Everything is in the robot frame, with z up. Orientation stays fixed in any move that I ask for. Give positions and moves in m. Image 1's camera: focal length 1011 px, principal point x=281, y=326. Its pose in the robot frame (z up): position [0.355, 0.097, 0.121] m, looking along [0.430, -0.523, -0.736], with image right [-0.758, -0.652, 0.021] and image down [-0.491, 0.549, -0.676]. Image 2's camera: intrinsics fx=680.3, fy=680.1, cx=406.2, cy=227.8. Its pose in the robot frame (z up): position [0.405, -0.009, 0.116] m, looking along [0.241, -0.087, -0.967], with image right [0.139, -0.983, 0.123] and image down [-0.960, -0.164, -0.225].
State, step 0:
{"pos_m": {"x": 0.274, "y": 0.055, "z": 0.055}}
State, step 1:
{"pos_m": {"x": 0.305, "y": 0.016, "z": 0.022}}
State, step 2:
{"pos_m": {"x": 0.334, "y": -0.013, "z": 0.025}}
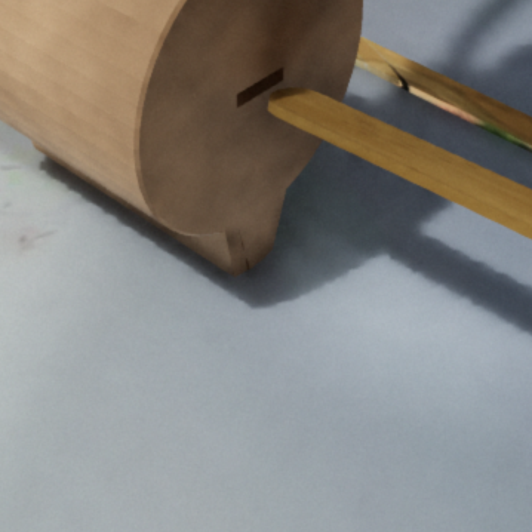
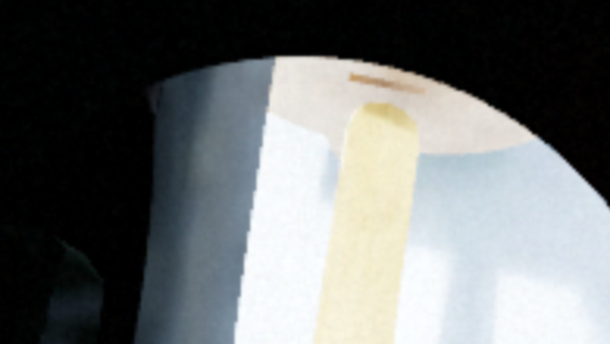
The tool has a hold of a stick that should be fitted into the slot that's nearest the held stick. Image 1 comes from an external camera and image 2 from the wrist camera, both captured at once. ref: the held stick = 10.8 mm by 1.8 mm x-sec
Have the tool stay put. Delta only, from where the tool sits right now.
{"x": 0.000, "y": 0.000, "z": 0.000}
